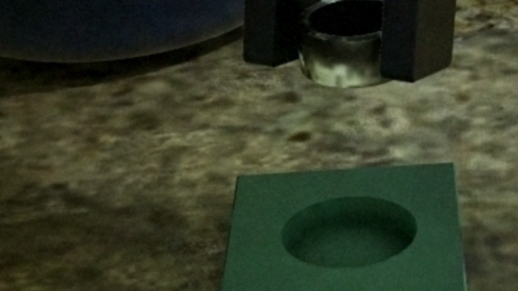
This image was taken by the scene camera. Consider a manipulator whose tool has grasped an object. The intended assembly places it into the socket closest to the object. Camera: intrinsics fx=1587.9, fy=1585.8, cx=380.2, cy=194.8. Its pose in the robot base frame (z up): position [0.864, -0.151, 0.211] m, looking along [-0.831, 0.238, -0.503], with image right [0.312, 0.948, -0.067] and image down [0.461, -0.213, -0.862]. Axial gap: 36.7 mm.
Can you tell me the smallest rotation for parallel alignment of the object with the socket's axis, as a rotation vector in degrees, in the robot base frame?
[1, 1, 0]
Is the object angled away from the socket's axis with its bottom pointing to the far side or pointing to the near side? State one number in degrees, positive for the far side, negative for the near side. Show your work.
Bottom at (356, 64)
10 mm back along its center line: (353, 20)
If it were straight, that would be at (353, 21)
The difference has a component of 0.2 px to the far side
At about 1.96 px/mm, that's 0.2 / 1.96 = 0.1 mm
Its top leans asin(0.1 / 10) = 1° that way, so its bottom points to the near side
Answer: -1
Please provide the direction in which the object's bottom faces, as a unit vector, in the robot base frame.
[0.01, -0.01, -1.00]
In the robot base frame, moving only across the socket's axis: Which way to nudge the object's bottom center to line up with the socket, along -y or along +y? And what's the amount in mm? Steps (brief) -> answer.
Move right ≈ -4.8 mm, along [0.26, 0.97, 0.00]
Move to the far side ≈ -6.9 mm, along [-0.97, 0.26, 0.00]
y: -4.8 × 0.97 + -6.9 × 0.26 = -6.4 mm
Answer: -y, 6.4 mm
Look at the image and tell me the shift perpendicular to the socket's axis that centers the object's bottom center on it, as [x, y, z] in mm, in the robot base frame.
[5.4, -6.4, 0.0]
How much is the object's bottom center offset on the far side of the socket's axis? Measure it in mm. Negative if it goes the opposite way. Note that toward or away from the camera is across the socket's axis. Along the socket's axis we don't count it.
+6.9
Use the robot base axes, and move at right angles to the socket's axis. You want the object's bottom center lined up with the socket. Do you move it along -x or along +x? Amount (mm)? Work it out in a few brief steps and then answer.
Move right ≈ -4.8 mm, along [0.26, 0.97, 0.00]
Move to the far side ≈ -6.9 mm, along [-0.97, 0.26, 0.00]
x: -4.8 × 0.26 + -6.9 × -0.97 = 5.4 mm
Answer: +x, 5.4 mm
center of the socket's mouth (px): (349, 231)
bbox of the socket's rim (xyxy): [280, 196, 416, 268]
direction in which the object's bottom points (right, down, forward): [0.06, 0.87, 0.49]
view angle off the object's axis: 65°
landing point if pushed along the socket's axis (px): (369, 213)
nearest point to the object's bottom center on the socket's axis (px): (335, 80)
